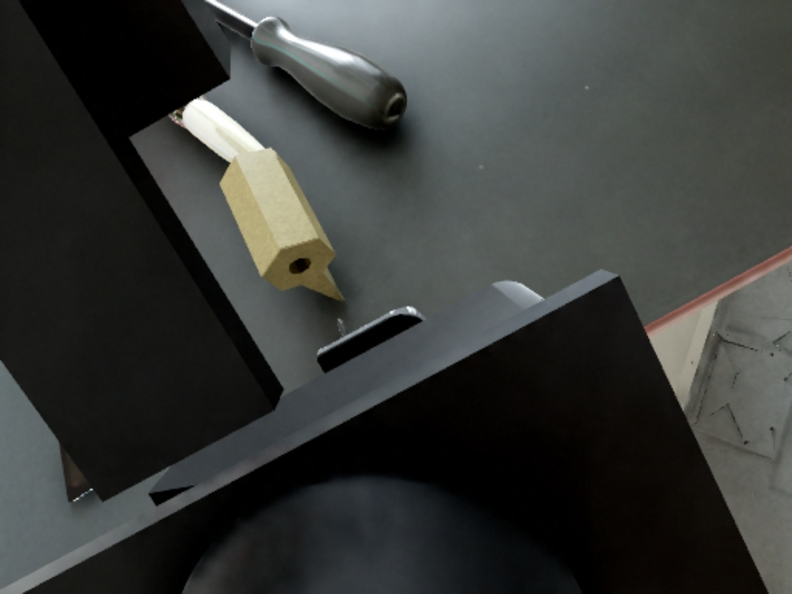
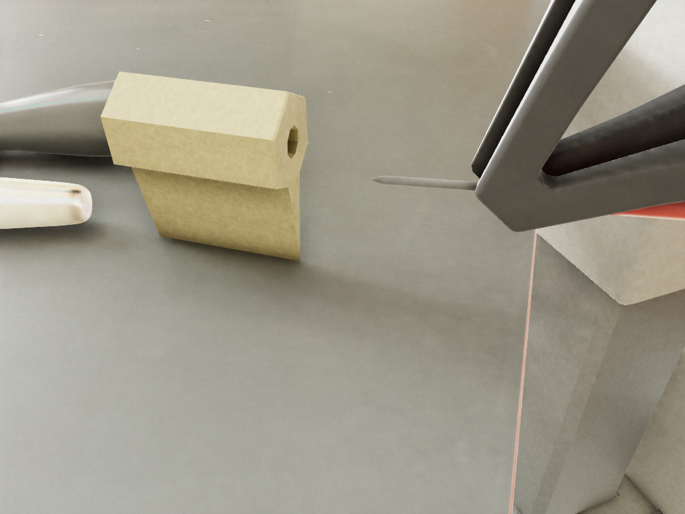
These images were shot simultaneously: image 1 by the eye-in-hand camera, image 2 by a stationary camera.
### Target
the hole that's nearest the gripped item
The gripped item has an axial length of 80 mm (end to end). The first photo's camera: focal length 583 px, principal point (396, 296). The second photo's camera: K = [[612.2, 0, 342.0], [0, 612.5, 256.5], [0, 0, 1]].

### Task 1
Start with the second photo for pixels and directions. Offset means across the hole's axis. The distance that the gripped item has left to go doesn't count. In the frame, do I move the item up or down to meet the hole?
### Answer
up
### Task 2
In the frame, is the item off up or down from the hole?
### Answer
down
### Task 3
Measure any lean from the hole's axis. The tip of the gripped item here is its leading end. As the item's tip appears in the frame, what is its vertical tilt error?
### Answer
Tip tilted down
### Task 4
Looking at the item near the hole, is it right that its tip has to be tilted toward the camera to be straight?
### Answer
Yes
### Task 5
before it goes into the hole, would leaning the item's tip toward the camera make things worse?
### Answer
no
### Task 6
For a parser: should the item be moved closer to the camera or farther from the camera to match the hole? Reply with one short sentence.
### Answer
It should be moved closer to the camera.
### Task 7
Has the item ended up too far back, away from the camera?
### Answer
Yes
